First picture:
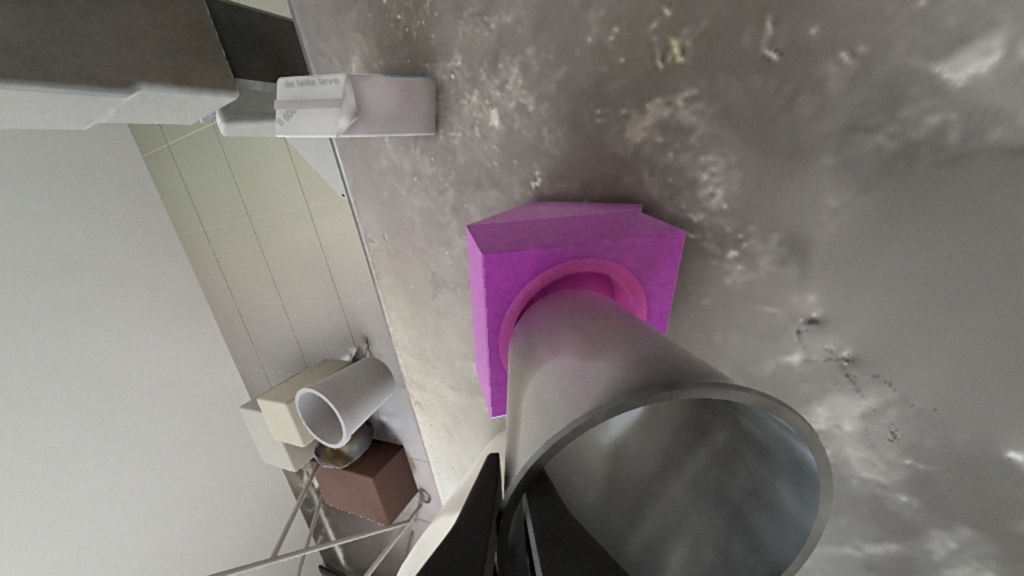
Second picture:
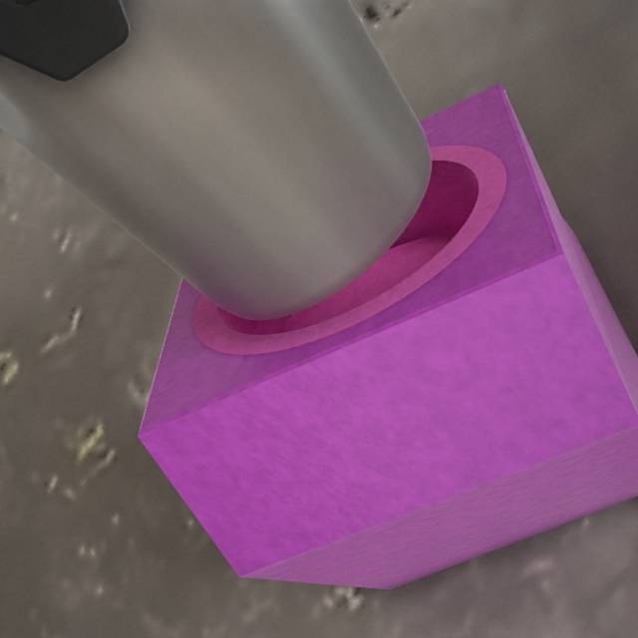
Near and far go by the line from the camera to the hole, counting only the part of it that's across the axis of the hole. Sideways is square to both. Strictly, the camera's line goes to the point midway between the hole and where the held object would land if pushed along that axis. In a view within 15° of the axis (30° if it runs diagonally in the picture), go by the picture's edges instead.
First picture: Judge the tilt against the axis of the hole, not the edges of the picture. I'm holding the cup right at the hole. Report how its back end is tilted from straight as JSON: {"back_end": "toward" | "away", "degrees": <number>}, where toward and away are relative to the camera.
{"back_end": "toward", "degrees": 11.8}
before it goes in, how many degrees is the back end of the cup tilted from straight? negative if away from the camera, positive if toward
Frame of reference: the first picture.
+11.8°
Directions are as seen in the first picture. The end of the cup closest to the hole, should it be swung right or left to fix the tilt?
It should be swung left.
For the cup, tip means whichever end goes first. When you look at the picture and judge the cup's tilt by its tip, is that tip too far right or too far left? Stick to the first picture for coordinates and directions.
The tip is too far right.
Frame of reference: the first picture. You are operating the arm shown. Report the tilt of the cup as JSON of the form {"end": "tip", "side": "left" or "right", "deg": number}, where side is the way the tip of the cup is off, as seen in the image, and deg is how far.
{"end": "tip", "side": "right", "deg": 4.1}
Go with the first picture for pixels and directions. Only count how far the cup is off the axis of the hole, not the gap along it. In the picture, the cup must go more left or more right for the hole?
More right
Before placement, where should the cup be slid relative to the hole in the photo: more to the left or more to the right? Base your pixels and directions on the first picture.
It should be slid more to the right.
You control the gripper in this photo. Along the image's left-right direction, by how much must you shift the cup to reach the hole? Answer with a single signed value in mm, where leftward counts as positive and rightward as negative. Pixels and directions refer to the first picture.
-6.1 mm
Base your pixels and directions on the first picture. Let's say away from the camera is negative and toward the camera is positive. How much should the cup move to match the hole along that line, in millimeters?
-4.4 mm
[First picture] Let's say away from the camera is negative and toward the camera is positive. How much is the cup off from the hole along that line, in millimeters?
+4.4 mm
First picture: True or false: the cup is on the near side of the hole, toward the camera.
True
